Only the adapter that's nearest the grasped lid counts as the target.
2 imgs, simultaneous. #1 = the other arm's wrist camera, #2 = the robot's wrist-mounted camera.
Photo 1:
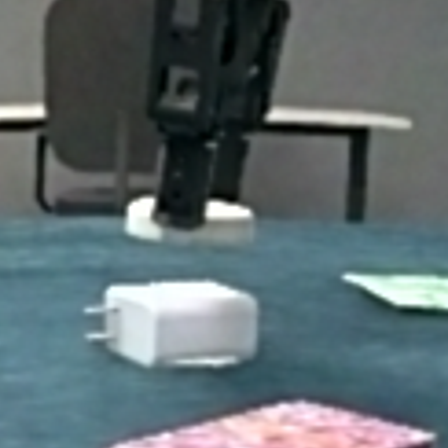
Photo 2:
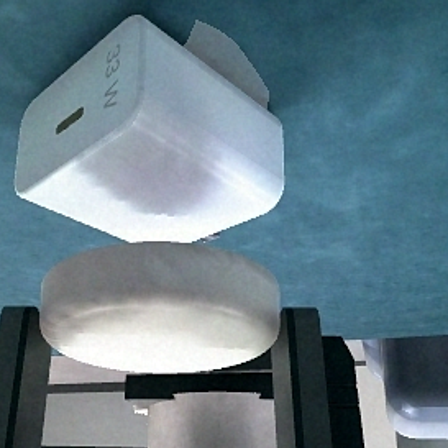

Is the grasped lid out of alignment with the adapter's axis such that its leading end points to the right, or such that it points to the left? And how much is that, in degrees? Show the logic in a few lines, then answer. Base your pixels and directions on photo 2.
Leading end at (158, 295)
10 mm back along its center line: (158, 335)
If it were straight, that would be at (157, 336)
The difference has a component of 0.5 px to the right
At about 4.32 px/mm, that's 0.5 / 4.32 = 0.1 mm
Its tail end leans asin(0.1 / 10) = 1° that way, so its leading end points to the left
So: Left, 1 degree
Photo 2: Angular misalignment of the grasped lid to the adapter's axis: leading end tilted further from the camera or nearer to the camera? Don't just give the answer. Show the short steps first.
If it were straight, the grasped lid would be seen about 71° from end-on
It's seen about 67° from end-on
Its tail end leans 71 - 67 = 4° nearer to the camera, so its leading end points further from the camera
So: Further
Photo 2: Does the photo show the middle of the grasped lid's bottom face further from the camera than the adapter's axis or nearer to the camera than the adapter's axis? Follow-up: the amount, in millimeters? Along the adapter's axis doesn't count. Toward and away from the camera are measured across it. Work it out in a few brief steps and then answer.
Photo 2: leading end at (158, 295), adapter at (146, 205)
Photo 1: leading end at (190, 235), adapter at (180, 291)
Let g be the gap along the axis, d the offset away from photo 2's camera, and s the offset to the right in photo 2
s ≈ 3.9 mm
In photo 2 it looks 20.8 mm out along the axis: 0.88 g + 0.47 d - 0.01 s = 20.8
In photo 1 it looks 3.6 mm across the axis (right is positive): -0.94 d - 0.33 s = 3.6
Solving: g = 26.5 mm, d = -5.2 mm
So: Nearer, 5.2 mm
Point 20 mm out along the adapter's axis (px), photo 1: (181, 247)
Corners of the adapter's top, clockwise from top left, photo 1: (106, 287), (207, 280), (256, 296), (150, 303)
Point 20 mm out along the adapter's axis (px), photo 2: (143, 277)
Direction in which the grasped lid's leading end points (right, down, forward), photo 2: [0.04, -0.94, 0.33]
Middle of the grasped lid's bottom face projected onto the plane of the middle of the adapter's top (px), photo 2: (162, 195)
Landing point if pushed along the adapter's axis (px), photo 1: (188, 293)
